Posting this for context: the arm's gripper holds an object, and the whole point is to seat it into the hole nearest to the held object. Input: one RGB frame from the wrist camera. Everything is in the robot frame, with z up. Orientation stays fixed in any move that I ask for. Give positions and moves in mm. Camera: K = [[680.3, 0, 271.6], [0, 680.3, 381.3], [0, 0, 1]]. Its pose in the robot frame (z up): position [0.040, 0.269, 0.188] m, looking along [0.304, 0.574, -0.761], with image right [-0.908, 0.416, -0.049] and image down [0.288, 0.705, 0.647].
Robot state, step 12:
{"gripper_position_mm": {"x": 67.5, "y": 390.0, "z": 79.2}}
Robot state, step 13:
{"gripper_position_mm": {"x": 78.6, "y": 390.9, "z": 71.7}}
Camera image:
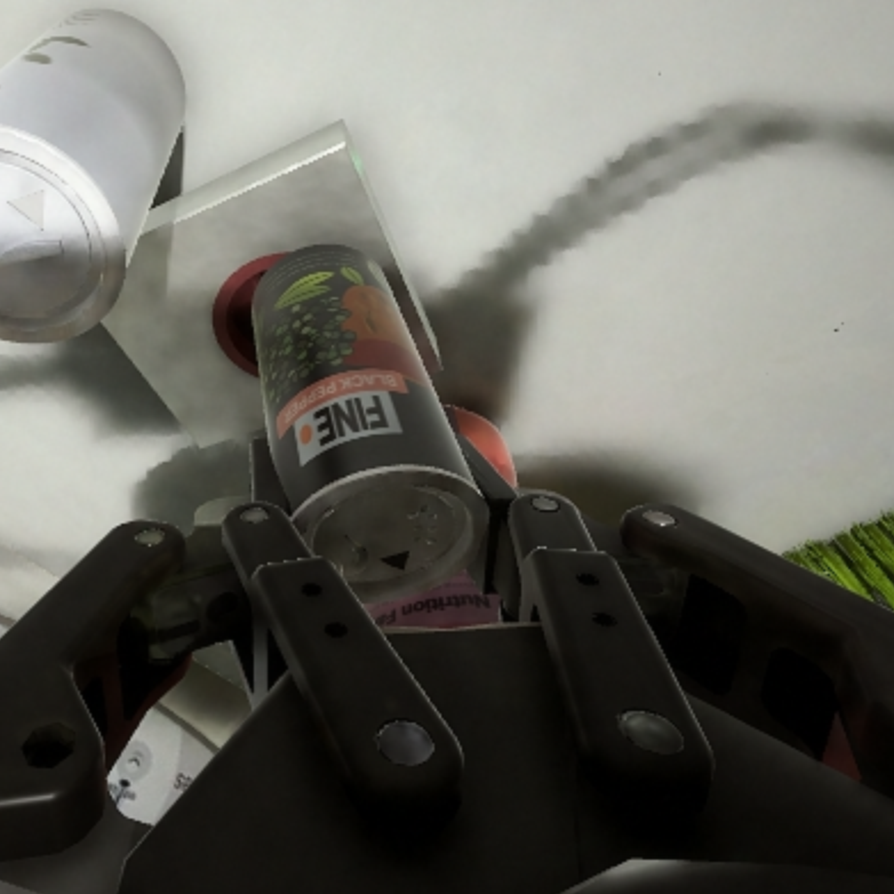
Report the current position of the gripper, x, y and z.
{"x": 78.6, "y": 390.9, "z": 71.7}
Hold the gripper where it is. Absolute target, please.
{"x": 78.6, "y": 390.9, "z": 71.7}
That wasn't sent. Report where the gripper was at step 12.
{"x": 67.5, "y": 390.0, "z": 79.2}
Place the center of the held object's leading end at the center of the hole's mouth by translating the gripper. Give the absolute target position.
{"x": 90.3, "y": 396.7, "z": 67.1}
